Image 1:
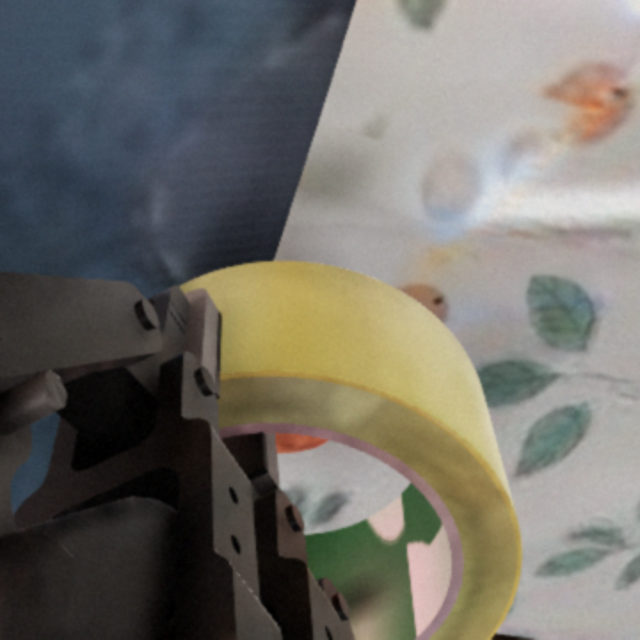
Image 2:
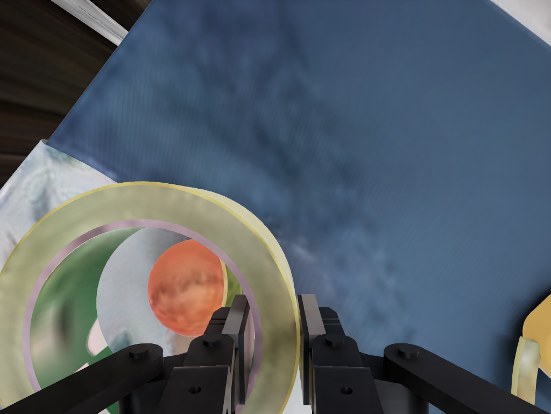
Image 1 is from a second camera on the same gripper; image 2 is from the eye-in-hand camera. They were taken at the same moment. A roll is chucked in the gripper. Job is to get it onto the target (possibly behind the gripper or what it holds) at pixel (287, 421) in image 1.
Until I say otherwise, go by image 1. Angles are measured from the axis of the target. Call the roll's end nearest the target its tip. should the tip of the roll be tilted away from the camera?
no
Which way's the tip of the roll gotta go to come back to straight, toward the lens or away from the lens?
Toward
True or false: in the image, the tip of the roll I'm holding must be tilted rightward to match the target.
False
